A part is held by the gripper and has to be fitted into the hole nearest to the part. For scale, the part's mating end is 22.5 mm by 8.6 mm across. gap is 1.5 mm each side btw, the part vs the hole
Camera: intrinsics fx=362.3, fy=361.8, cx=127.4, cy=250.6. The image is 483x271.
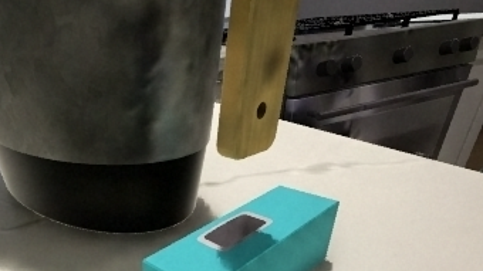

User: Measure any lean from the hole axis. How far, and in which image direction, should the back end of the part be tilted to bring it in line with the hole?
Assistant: 3° to the left

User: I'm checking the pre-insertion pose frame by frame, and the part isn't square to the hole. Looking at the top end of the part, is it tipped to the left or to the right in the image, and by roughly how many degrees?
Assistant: To the right, about 3°

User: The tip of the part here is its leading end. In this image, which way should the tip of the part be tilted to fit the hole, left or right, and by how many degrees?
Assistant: Right, 3 degrees

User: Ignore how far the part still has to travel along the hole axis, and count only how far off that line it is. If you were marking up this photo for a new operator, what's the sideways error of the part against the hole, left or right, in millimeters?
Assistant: Right, 0.9 mm

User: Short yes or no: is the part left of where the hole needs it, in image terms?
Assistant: No

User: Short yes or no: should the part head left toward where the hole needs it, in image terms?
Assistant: Yes
